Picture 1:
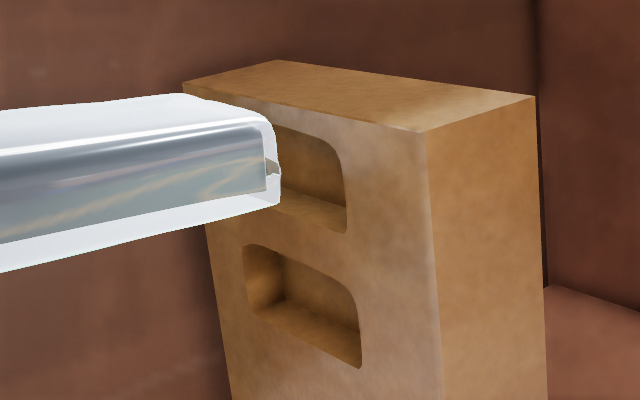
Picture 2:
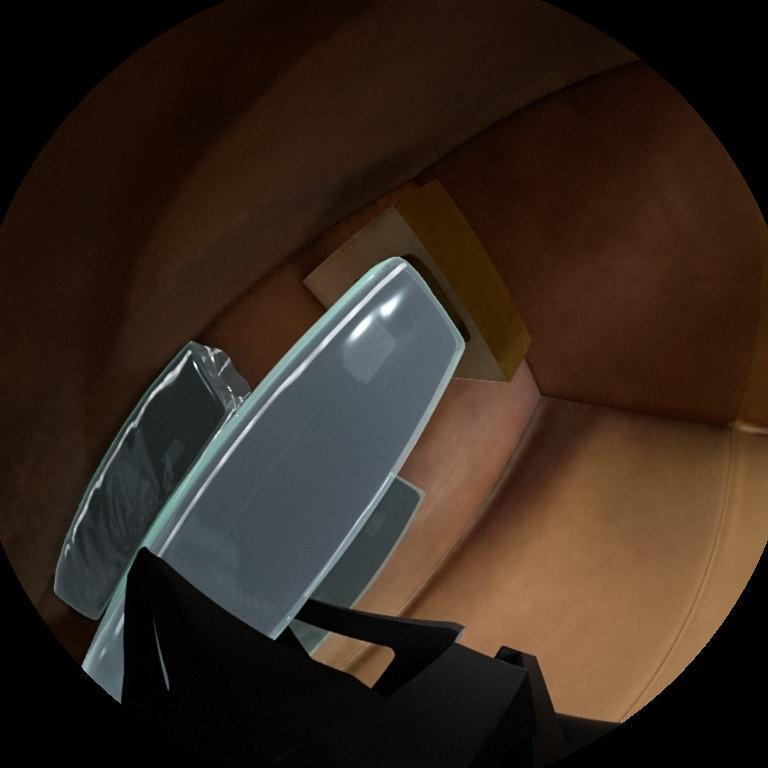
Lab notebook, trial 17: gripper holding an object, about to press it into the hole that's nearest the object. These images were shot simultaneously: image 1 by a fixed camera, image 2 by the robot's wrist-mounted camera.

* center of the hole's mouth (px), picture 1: (280, 169)
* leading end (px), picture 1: (219, 143)
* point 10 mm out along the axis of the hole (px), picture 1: (247, 180)
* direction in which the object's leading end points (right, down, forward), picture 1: [0.79, -0.21, 0.58]
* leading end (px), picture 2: (423, 308)
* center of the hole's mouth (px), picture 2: (431, 302)
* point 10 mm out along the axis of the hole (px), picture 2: (420, 315)
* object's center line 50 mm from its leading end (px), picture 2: (351, 400)
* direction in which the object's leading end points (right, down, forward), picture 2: [0.56, -0.75, 0.35]
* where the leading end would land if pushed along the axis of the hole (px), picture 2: (439, 290)
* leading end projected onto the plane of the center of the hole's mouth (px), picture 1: (264, 130)
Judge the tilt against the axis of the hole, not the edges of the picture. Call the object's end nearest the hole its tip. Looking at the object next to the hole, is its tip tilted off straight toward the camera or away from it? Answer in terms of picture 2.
Its tip is tilted off away from the camera.
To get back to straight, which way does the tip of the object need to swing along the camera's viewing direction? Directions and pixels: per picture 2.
Toward the camera
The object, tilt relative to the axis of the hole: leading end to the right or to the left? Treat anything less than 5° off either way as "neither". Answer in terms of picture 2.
neither
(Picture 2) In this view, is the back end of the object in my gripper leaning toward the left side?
No
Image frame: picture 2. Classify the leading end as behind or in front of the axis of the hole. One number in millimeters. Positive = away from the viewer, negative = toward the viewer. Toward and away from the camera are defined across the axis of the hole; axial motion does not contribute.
-11.0
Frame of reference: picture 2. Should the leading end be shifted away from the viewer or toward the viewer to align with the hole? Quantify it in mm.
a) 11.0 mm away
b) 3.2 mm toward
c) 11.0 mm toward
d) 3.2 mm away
a
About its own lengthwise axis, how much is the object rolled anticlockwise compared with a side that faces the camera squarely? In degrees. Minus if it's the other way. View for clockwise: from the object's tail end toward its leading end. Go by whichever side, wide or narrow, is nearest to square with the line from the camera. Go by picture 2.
-24
